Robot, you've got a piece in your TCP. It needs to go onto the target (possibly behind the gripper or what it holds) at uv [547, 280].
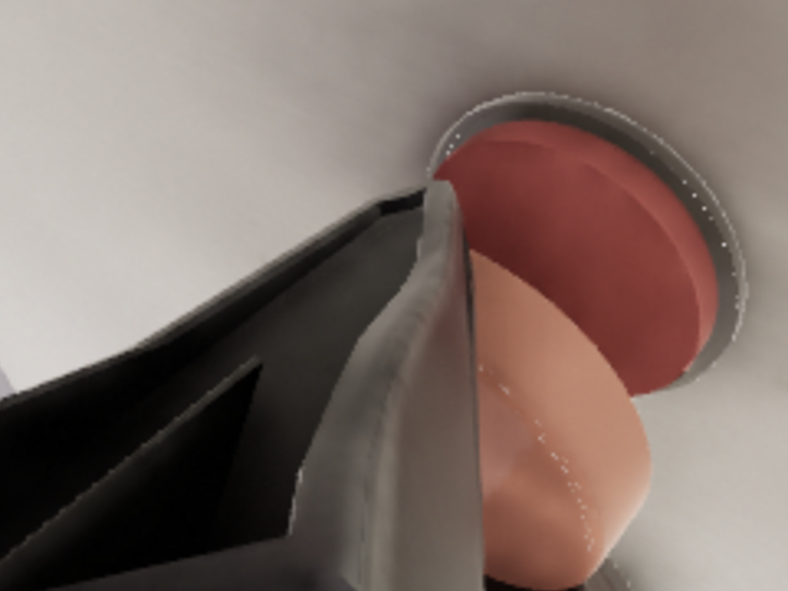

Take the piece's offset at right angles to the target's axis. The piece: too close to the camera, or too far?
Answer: Too far
